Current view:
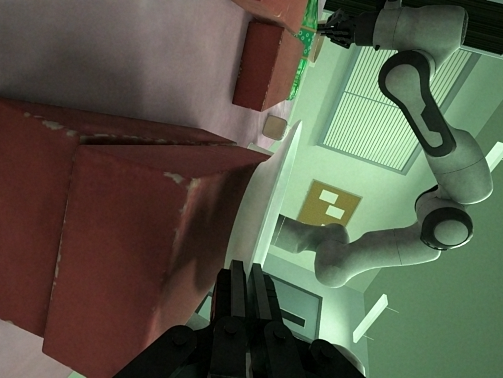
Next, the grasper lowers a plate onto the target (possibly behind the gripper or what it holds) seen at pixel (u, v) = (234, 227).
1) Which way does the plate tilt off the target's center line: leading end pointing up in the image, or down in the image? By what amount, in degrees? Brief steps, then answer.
Leading end at (246, 218)
20 mm back along its center line: (269, 226)
If it were straight, that would be at (268, 227)
The difference has a component of 1.9 px up in the image
At about 1.22 px/mm, that's 1.9 / 1.22 = 1.6 mm
Its tail end leans asin(1.6 / 20) = 5° that way, so its leading end points down in the image
Answer: Down, 5°
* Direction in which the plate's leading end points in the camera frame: [-0.95, -0.28, 0.16]
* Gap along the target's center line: 8.3 mm
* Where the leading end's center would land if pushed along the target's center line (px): (237, 215)
